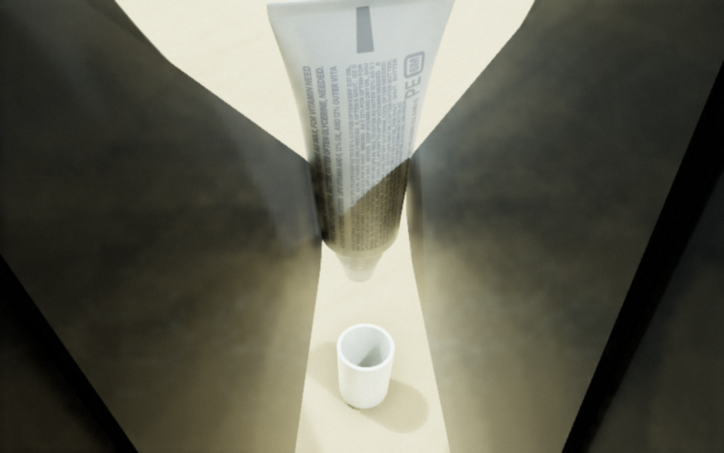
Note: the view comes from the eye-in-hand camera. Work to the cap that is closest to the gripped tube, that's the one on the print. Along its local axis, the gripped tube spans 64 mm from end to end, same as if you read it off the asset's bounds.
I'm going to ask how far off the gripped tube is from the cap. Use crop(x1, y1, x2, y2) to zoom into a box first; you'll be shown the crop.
crop(190, 43, 600, 453)
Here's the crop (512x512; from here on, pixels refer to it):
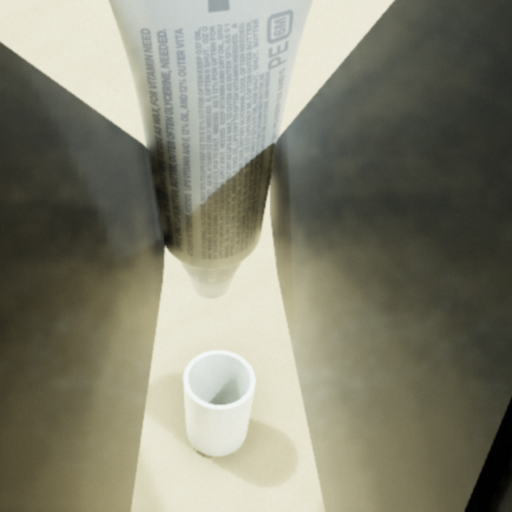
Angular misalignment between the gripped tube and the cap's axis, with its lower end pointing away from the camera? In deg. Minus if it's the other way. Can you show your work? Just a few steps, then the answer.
Lower end at (211,283)
50 mm back along its center line: (214,50)
If it were straight, that would be at (225,6)
The difference has a component of 35.6 px toward the camera
At about 3.51 px/mm, that's 35.6 / 3.51 = 10.1 mm
Its upper end leans asin(10.1 / 50) = 12° that way, so its lower end points away from the camera
So: +12
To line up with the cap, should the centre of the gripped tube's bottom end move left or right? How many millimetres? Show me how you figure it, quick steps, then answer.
Lower end at (211,283), cap at (219,378)
Gap along the axis ≈ 30.7 mm
Pushed straight in, it lands at (205,389)
Its miss has a component of 13.2 px left
Scale that way ≈ 4.86 px/mm
Offset = 13.2 / 4.86 = 2.7 mm
So: 2.7 mm right
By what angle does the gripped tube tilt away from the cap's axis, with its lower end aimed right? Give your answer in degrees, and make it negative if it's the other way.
+1
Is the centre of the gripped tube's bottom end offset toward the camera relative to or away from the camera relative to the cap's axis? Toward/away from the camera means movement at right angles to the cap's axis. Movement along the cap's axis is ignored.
Toward
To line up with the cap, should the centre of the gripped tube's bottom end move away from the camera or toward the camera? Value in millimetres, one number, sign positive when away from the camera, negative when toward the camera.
+3.0
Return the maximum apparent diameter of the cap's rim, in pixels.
62
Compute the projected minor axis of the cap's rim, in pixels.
50
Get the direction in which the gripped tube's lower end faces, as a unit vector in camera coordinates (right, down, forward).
[-0.01, 0.61, 0.79]
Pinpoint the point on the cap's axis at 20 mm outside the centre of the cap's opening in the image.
(224,313)
